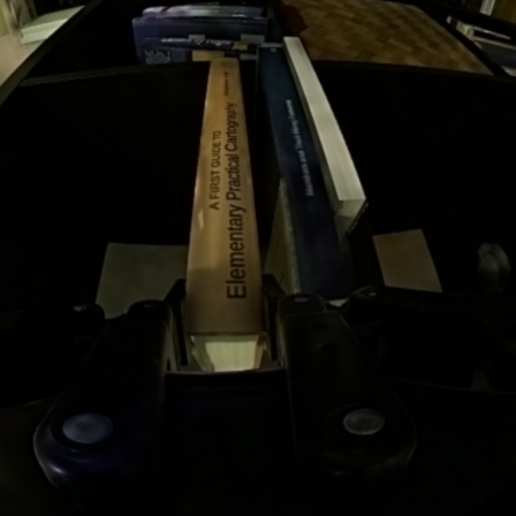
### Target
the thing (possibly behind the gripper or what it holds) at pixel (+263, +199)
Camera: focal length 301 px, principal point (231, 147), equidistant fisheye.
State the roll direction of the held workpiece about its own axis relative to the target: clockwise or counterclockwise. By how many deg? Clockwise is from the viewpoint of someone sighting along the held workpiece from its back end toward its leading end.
Counterclockwise, 9°

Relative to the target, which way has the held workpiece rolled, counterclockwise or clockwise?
Counterclockwise

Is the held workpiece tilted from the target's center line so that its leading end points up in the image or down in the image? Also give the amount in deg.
Up, 1°

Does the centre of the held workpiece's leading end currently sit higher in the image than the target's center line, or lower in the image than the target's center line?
Lower

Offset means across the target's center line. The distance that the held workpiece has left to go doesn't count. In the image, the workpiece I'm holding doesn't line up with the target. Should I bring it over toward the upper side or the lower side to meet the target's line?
upper

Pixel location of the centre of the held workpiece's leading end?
(246, 215)

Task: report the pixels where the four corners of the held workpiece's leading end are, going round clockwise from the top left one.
(238, 58), (266, 331), (252, 395), (241, 185)

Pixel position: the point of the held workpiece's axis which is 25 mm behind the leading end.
(214, 216)

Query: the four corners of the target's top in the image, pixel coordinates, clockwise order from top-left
(257, 42), (295, 304), (264, 351), (252, 165)

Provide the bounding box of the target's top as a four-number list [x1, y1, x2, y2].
[252, 42, 295, 351]

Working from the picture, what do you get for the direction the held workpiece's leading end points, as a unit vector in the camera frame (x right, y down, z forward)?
[1.00, -0.04, -0.01]

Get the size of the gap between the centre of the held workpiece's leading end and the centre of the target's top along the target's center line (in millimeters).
16.1 mm

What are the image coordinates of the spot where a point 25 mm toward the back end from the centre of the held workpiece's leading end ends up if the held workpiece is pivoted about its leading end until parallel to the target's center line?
(214, 215)

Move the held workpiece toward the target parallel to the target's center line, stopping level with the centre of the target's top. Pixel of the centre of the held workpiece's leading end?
(267, 214)
